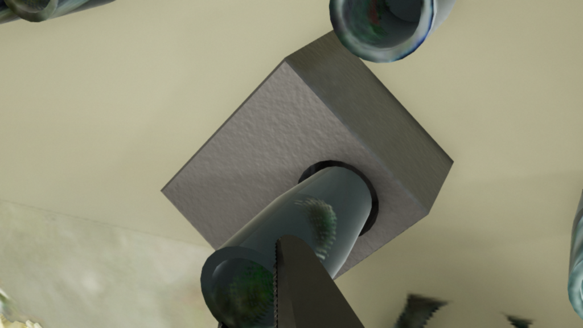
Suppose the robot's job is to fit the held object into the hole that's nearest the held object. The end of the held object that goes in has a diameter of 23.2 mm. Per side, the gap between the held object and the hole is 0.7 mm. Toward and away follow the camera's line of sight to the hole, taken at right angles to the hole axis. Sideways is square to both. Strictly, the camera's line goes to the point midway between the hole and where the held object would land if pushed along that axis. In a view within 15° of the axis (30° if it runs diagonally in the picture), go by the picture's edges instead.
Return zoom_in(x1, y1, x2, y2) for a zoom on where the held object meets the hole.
zoom_in(210, 68, 470, 328)
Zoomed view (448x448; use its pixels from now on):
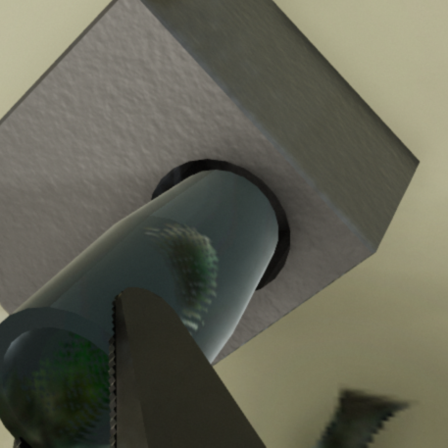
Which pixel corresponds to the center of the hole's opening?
(217, 228)
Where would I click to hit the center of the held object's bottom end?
(222, 224)
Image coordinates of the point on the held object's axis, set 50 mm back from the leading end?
(74, 386)
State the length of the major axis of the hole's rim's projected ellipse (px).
151 px
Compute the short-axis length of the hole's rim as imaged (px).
126 px
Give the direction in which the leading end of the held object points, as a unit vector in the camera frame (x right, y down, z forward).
[0.43, -0.35, 0.83]
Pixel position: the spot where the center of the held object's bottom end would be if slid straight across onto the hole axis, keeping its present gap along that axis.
(211, 237)
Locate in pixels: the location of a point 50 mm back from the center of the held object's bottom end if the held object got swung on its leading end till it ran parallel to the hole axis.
(85, 397)
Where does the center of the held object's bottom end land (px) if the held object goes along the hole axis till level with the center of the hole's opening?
(229, 215)
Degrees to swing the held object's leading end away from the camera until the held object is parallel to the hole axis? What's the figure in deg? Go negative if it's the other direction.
0
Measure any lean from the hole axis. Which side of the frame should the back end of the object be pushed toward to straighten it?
Right
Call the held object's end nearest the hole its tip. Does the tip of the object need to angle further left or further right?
Further left
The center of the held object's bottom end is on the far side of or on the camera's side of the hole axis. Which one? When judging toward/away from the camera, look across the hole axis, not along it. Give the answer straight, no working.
Camera's side
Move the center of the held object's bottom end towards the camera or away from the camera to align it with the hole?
Away
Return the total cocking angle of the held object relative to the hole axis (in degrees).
2°
